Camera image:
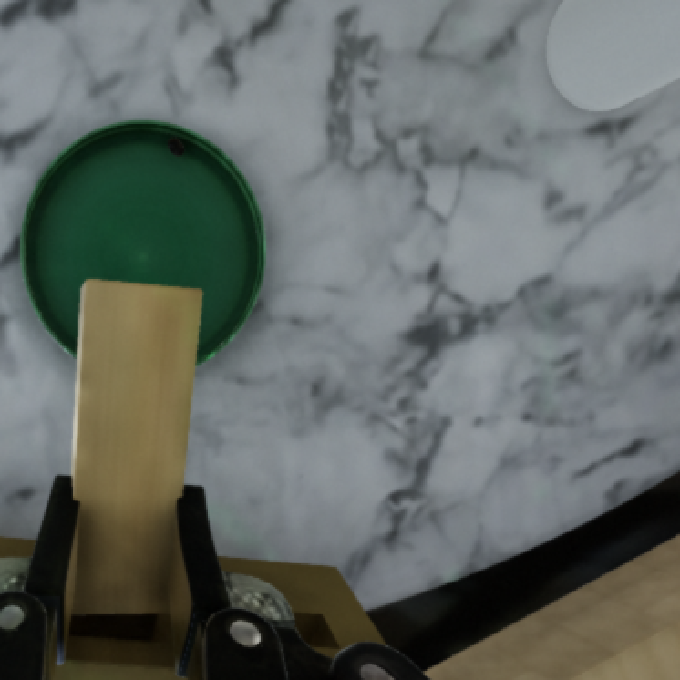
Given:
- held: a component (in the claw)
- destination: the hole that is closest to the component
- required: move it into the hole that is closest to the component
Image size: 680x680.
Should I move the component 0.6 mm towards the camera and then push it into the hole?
Not yet. Swing the component's back end 4° right and 14° towards the camera, pivoting on its leading end. Roll it 6° clockwise, as seen from its back end. Then make that move, and guide it straight in.
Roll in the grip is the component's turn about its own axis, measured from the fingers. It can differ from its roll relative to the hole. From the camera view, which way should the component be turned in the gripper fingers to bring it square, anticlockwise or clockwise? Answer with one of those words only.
clockwise
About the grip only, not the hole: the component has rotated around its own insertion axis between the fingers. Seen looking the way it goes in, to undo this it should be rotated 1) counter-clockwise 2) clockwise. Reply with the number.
2
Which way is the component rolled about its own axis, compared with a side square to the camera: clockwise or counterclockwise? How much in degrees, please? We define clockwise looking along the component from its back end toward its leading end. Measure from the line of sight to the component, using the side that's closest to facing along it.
Counterclockwise, 10°
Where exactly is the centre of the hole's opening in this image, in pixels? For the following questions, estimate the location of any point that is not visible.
(113, 613)
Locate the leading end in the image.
(115, 598)
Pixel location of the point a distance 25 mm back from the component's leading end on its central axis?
(122, 504)
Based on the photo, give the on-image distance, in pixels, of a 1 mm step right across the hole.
3.9
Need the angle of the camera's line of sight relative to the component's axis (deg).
60°
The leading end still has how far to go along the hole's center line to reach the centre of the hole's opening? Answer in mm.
4.3 mm
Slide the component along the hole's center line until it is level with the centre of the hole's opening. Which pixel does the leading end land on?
(113, 611)
